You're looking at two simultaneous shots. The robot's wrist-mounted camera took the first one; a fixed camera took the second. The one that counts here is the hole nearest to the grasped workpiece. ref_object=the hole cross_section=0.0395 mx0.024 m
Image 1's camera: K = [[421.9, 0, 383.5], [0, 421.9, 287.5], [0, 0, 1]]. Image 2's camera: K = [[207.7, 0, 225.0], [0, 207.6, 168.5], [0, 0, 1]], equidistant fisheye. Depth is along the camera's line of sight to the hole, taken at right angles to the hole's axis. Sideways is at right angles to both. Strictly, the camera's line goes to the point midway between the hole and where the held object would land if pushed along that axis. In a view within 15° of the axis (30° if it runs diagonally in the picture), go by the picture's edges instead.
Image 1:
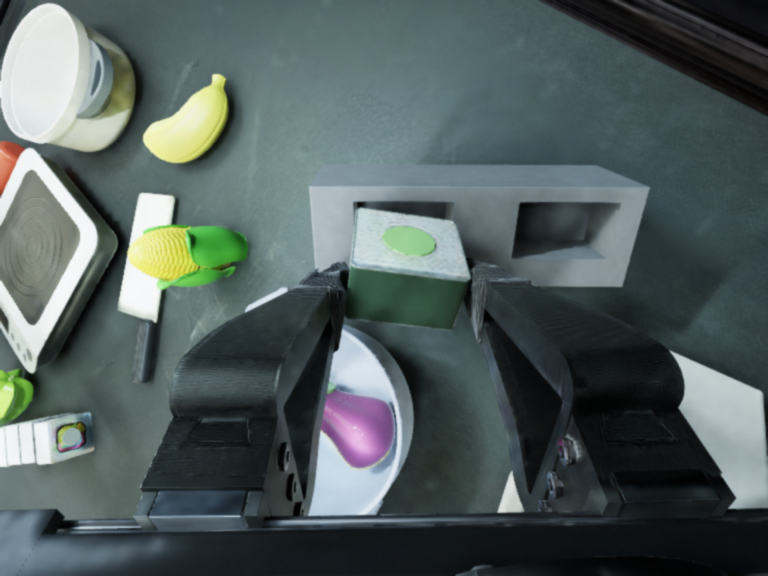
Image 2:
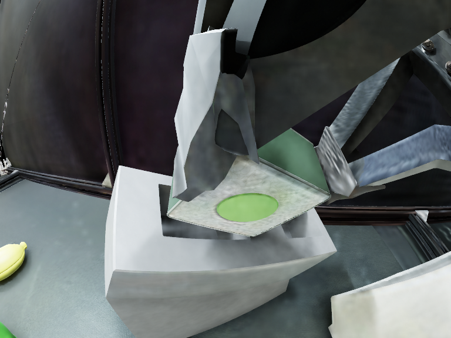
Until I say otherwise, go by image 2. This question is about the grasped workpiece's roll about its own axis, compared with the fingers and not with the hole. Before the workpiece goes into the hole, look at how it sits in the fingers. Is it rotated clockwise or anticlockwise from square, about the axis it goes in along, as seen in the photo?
It's rotated clockwise from square.
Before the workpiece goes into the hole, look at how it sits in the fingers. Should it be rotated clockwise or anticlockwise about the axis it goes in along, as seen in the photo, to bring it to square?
It should be rotated anticlockwise.
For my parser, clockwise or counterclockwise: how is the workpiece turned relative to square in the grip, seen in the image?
clockwise
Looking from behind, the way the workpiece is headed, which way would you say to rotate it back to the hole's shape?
Counterclockwise.
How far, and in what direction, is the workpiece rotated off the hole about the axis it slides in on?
9 degrees clockwise
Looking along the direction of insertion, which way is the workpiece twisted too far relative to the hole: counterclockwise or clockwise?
clockwise
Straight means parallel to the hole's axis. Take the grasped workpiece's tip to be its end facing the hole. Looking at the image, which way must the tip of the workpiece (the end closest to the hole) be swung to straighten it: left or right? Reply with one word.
right
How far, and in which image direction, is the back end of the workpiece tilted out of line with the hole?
9° to the right
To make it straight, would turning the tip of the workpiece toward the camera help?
Yes
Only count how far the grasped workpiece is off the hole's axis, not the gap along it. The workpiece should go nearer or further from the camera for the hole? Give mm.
Further, 1 mm.
